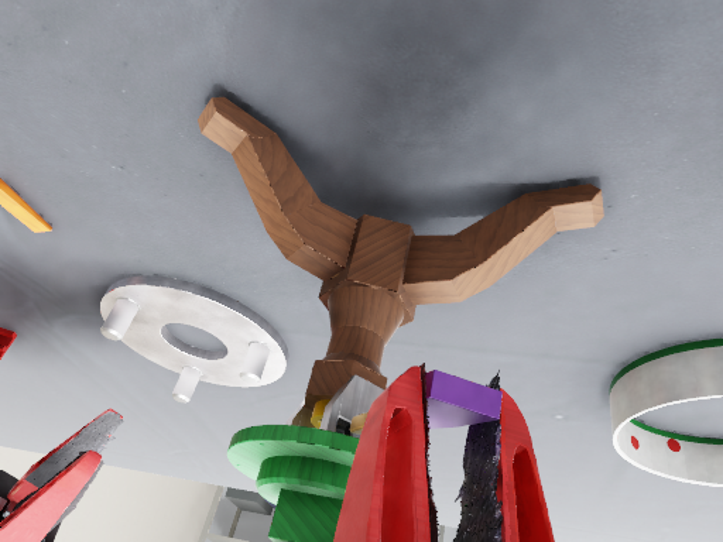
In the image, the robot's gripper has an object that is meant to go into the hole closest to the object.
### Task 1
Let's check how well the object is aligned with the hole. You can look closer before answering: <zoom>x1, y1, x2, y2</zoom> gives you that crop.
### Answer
<zoom>280, 370, 430, 520</zoom>
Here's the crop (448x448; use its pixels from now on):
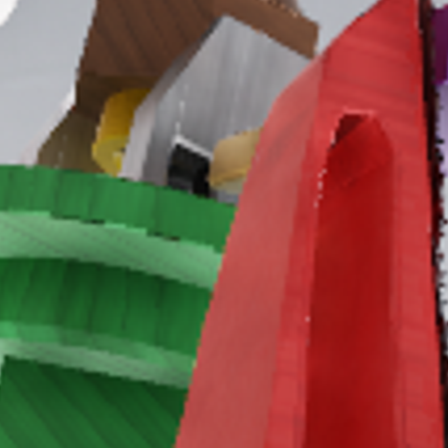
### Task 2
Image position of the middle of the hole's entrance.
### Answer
[192, 176]
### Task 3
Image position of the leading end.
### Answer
[223, 168]
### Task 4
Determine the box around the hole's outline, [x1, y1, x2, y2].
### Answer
[165, 141, 218, 212]
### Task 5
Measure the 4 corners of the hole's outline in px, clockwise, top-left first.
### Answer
[177, 141], [218, 161], [207, 212], [165, 192]
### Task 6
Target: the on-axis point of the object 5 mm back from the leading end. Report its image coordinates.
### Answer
[238, 164]
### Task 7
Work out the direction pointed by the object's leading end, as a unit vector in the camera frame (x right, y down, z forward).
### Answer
[-0.32, 0.34, 0.88]
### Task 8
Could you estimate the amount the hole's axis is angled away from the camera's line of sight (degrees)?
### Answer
37°
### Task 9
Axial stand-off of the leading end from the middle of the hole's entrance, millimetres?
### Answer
5.4 mm
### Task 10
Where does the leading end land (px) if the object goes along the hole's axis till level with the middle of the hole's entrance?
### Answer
[195, 177]
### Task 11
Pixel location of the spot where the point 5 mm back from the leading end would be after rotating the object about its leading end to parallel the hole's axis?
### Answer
[251, 160]
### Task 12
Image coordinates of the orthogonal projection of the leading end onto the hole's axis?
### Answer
[220, 167]
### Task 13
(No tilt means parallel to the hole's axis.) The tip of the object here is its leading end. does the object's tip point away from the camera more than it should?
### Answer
yes
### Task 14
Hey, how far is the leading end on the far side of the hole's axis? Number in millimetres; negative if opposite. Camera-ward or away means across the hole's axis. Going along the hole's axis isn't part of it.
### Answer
0.4
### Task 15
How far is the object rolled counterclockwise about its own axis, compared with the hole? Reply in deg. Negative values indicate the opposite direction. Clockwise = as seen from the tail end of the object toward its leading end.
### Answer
4
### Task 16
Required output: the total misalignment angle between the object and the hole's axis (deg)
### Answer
19°
